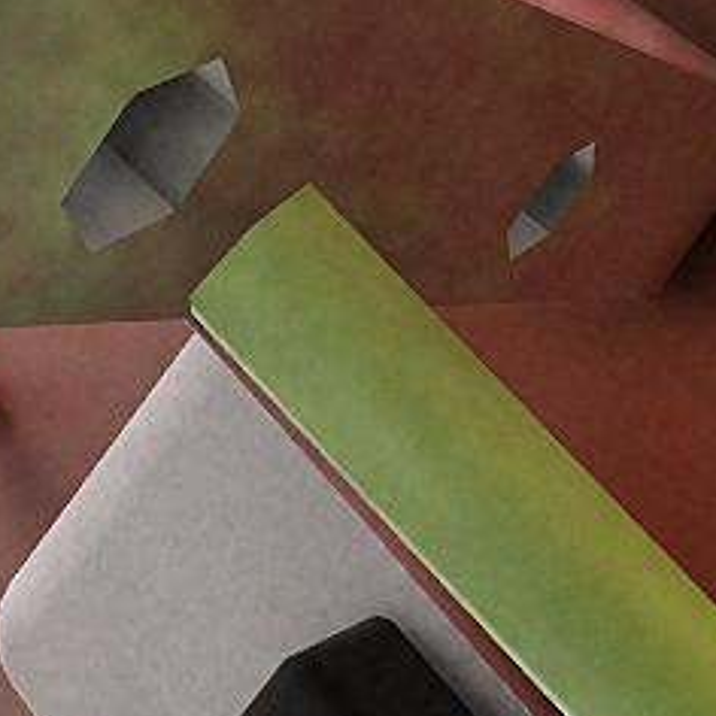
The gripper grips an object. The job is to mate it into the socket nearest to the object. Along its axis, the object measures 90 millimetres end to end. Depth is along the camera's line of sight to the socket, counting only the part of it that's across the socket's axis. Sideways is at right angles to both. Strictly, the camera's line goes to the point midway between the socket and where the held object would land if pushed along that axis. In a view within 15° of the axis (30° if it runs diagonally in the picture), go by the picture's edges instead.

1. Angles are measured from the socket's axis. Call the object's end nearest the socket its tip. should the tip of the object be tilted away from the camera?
yes
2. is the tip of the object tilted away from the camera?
no
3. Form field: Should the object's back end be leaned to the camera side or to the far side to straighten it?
The back end should be leaned 15° to the camera side.
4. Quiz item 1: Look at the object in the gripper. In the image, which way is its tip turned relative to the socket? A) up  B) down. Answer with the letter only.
A
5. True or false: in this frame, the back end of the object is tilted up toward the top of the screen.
False
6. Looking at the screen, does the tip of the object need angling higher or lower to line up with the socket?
Lower
